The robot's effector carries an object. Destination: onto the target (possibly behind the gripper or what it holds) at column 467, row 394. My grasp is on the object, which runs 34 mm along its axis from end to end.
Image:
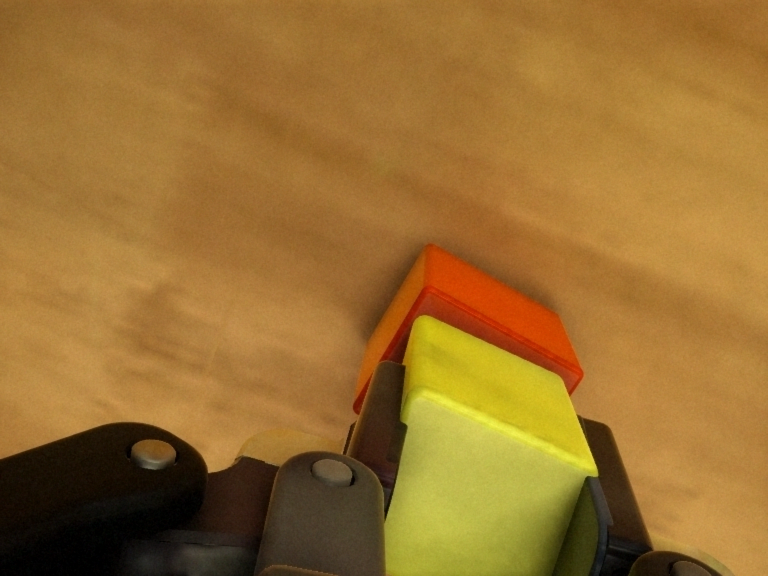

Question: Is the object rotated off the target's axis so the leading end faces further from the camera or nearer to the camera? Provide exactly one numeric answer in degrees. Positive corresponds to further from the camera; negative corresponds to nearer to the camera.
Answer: +1

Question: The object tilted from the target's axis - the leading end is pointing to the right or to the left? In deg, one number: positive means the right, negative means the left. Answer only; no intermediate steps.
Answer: 0

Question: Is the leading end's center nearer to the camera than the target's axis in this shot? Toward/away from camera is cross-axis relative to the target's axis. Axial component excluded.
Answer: no

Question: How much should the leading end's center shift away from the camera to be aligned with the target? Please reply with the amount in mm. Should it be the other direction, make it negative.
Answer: -3.7
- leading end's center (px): (468, 416)
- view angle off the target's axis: 24 degrees
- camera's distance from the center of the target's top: 14.7 cm
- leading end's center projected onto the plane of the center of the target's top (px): (468, 413)
